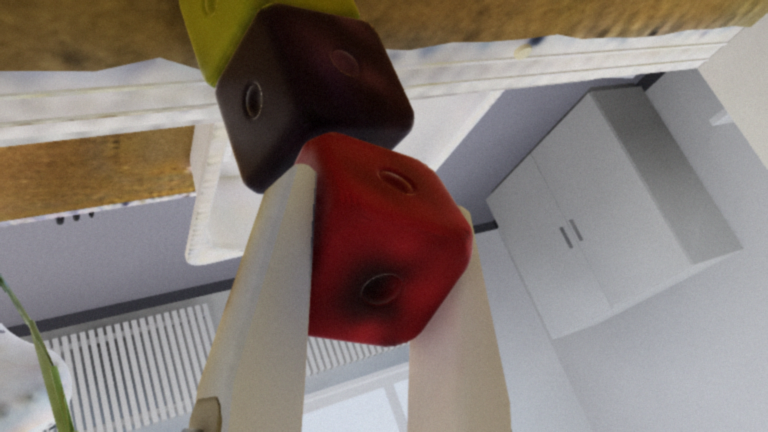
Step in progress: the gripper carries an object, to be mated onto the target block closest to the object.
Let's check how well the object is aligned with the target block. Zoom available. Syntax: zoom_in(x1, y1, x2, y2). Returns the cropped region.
zoom_in(180, 0, 580, 400)
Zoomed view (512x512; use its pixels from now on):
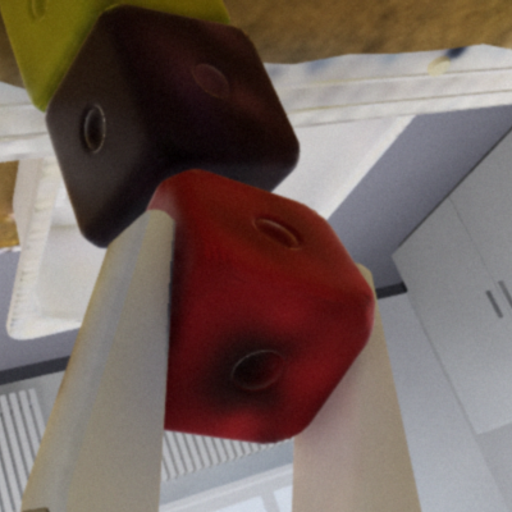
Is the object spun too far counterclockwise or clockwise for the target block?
Clockwise
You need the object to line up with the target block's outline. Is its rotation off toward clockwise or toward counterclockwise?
It's off toward clockwise.
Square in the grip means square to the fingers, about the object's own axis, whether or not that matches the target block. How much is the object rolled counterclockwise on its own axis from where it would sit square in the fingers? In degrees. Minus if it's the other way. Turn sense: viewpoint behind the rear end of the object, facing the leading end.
-1.6
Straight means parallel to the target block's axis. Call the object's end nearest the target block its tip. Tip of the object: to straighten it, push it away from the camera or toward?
Toward
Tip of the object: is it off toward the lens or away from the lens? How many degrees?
Away from the lens, 28.5°
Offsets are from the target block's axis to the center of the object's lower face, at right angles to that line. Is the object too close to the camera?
Yes.
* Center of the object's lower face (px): (211, 252)
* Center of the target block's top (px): (197, 207)
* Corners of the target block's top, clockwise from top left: (166, 151), (308, 162), (220, 250), (87, 253)
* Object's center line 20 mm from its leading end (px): (238, 320)
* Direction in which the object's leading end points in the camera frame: [-0.28, -0.59, 0.75]
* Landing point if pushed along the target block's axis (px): (191, 200)
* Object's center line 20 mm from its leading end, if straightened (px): (247, 348)
